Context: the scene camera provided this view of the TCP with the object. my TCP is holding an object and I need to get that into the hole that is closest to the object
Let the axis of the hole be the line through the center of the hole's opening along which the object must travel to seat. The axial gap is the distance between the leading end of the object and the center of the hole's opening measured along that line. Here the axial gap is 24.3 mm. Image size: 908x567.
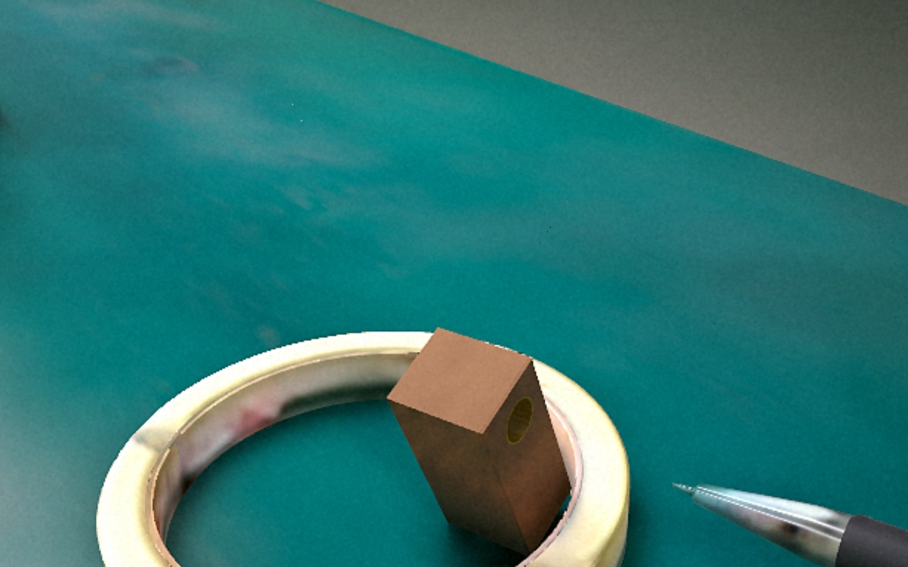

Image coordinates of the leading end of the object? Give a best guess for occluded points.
[673, 484]
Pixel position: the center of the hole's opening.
[519, 420]
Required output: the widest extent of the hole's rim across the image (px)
47 px
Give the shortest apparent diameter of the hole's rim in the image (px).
20 px
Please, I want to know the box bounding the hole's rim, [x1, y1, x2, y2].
[507, 398, 531, 442]
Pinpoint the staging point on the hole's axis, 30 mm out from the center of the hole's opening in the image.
[696, 483]
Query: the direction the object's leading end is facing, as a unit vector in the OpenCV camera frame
[-0.82, -0.25, 0.51]
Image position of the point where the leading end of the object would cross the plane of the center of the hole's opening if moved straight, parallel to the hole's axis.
[538, 435]
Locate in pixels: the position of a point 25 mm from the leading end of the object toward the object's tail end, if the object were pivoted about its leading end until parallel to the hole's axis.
[836, 543]
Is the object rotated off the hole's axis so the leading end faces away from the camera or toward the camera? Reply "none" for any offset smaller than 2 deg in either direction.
none
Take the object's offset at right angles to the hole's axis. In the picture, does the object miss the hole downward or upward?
It misses downward in the picture.
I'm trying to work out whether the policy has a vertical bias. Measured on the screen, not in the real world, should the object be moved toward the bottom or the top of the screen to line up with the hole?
Top
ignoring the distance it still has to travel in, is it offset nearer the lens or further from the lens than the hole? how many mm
further from the lens, 9 mm
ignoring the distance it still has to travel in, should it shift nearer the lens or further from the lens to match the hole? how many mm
nearer the lens, 9 mm
